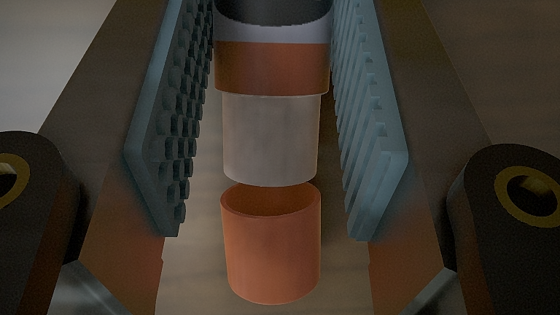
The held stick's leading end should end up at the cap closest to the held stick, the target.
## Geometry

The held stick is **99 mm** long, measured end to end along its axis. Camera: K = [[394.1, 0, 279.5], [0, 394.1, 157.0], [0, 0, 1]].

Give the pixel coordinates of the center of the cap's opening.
(270, 195)

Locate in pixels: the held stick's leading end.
(270, 169)

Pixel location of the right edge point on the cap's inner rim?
(315, 193)

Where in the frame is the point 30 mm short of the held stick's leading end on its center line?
(272, 43)

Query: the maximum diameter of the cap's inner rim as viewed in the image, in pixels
90 px

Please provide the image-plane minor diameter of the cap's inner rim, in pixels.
37 px

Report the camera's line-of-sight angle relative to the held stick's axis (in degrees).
70°

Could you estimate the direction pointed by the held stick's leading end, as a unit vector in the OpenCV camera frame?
[-0.03, 0.95, 0.30]

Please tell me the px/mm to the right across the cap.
3.8

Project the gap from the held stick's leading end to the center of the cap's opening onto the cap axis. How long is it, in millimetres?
8 mm

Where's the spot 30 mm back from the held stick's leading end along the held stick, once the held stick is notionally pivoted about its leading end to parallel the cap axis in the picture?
(264, 43)

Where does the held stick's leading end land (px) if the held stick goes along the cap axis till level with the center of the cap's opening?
(271, 199)

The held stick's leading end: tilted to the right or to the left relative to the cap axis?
Left

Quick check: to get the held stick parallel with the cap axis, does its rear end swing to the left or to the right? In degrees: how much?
Left, 4°

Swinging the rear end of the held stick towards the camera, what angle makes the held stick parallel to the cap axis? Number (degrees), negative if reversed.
1

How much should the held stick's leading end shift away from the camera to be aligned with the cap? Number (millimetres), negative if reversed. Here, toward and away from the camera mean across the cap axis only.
3
